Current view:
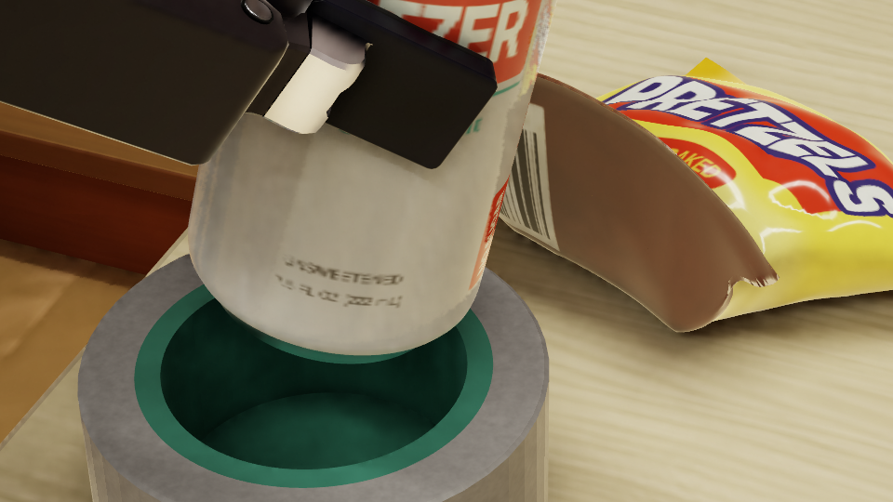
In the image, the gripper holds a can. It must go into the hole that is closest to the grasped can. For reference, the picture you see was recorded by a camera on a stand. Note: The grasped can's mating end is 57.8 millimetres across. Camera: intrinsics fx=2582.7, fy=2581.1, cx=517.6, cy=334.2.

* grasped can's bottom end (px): (327,288)
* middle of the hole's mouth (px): (314,365)
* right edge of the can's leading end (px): (443,301)
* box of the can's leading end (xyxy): [207, 215, 443, 367]
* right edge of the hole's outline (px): (467,355)
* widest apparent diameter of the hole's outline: 307 px
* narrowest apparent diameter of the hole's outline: 197 px
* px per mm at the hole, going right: 5.1
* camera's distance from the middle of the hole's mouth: 51.4 cm
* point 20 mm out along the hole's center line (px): (309,286)
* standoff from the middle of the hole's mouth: 13.7 mm
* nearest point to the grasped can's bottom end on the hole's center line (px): (310,311)
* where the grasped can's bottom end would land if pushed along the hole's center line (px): (330,342)
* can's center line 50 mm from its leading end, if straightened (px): (314,77)
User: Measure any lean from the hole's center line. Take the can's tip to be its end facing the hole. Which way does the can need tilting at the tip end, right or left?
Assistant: Right
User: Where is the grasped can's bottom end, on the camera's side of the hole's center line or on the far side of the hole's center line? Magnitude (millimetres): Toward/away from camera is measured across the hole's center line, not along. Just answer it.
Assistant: far side, 6.9 mm
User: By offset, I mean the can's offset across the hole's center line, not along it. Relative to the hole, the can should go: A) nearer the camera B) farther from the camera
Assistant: A
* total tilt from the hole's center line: 12.6 degrees
